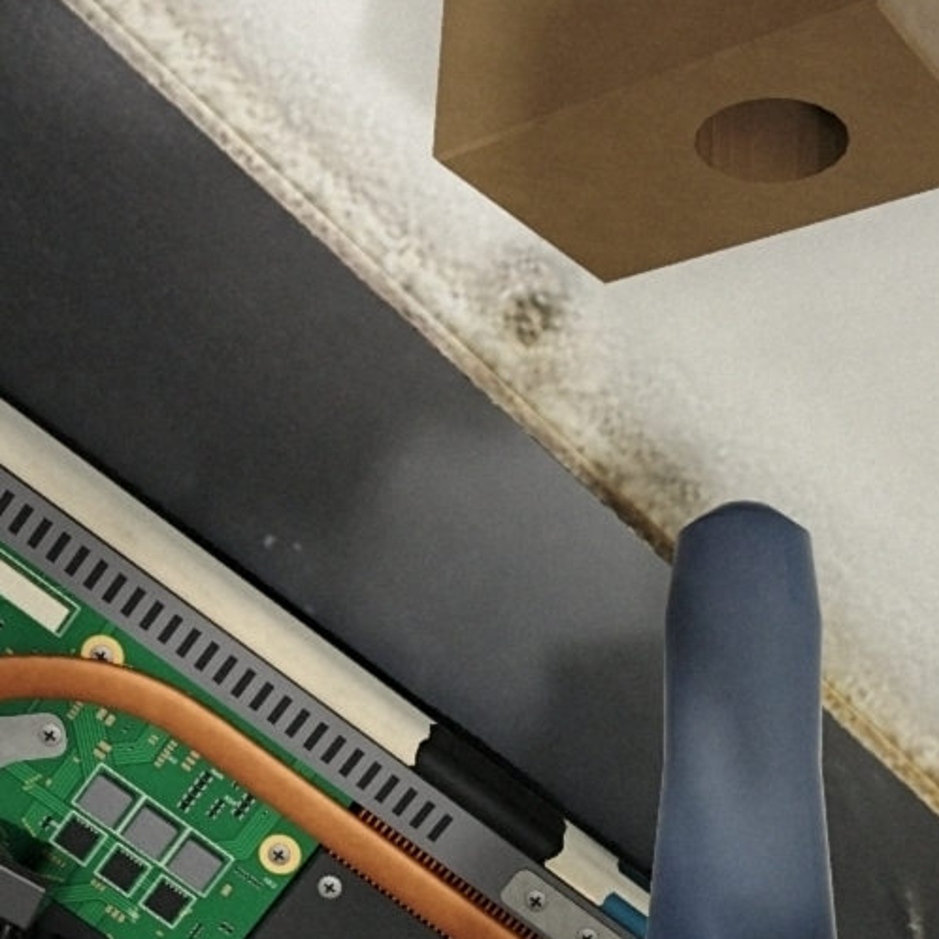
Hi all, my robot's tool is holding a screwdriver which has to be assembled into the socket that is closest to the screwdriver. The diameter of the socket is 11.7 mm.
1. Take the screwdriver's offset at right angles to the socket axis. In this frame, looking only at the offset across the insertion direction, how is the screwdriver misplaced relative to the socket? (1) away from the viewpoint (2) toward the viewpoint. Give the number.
2
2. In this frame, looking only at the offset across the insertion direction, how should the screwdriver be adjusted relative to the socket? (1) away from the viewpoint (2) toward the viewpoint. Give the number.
1
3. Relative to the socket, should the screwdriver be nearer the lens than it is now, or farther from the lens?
Farther
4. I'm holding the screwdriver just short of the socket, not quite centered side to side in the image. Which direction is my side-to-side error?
Leftward.
